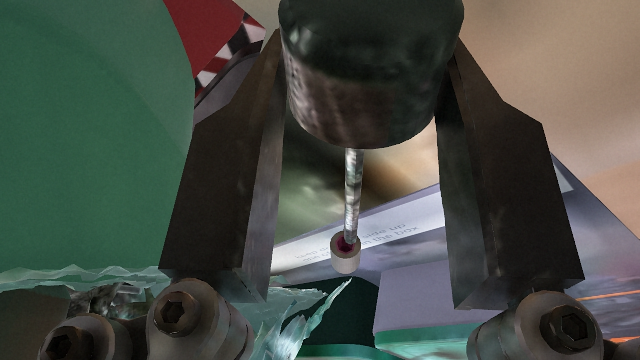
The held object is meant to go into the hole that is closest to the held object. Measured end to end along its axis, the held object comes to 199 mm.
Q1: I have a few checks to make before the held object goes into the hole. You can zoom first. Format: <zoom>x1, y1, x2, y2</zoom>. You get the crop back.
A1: <zoom>290, 190, 390, 290</zoom>
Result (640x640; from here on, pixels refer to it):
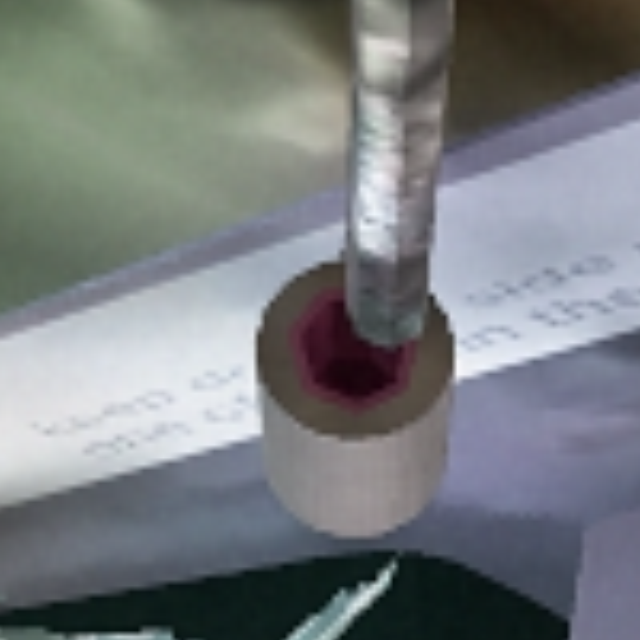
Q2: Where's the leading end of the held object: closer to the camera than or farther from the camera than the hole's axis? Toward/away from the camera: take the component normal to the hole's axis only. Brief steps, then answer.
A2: Leading end at [386, 311], hole at [354, 347]
Gap along the axis ≈ 11.0 mm
Pushed straight in, it lands at [385, 368]
Its miss has a component of 20.8 px closer to the camera
Scale that way ≈ 11.22 px/mm
Offset = 20.8 / 11.22 = 1.9 mm
=> closer
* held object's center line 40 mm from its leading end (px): [401, 43]
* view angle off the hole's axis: 24°
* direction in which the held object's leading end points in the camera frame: [0.04, 0.56, 0.83]
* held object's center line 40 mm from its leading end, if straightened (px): [394, 49]
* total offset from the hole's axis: 3.2 mm
